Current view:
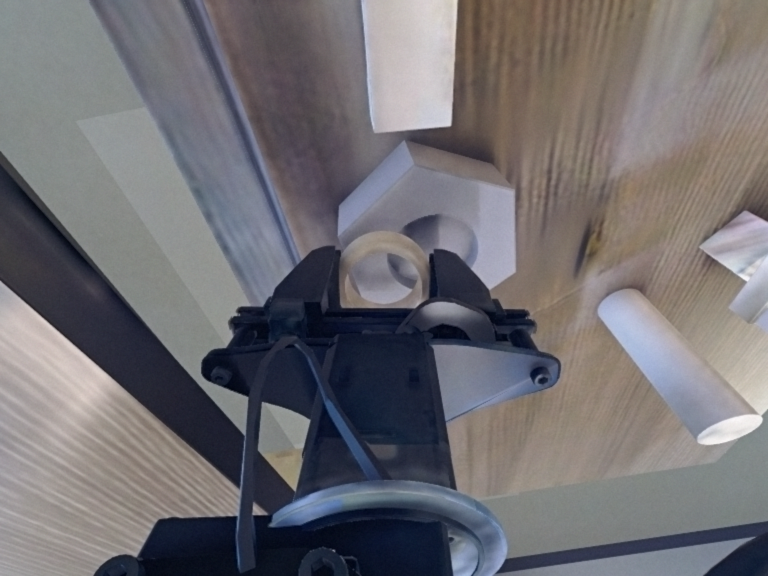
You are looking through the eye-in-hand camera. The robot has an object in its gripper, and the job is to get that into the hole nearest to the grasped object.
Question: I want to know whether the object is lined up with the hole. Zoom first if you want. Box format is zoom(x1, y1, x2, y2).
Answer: zoom(220, 120, 540, 440)
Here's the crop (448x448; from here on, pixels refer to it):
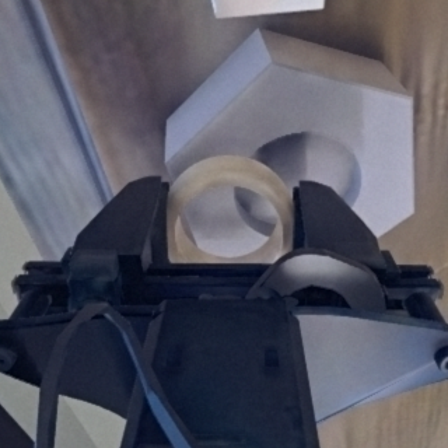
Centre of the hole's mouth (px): [297, 190]
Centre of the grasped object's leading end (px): [228, 214]
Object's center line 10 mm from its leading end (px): [228, 227]
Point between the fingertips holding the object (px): [229, 215]
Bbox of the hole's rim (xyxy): [233, 132, 361, 240]
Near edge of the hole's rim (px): [287, 134]
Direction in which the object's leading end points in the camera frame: [0.00, -0.47, 0.88]
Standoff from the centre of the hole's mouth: 8.4 mm
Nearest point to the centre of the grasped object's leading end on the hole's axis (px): [302, 204]
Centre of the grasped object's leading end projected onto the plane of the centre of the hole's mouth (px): [226, 199]

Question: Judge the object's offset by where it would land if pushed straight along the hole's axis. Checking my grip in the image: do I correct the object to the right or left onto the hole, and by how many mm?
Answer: Right, 24.2 mm

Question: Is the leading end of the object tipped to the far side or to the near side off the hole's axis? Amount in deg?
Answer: 12° to the far side

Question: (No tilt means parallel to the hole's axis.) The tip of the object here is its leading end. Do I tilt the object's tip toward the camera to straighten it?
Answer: Yes.

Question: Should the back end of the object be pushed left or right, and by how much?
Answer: Right, 2°

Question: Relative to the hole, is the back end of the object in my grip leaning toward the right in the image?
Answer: No
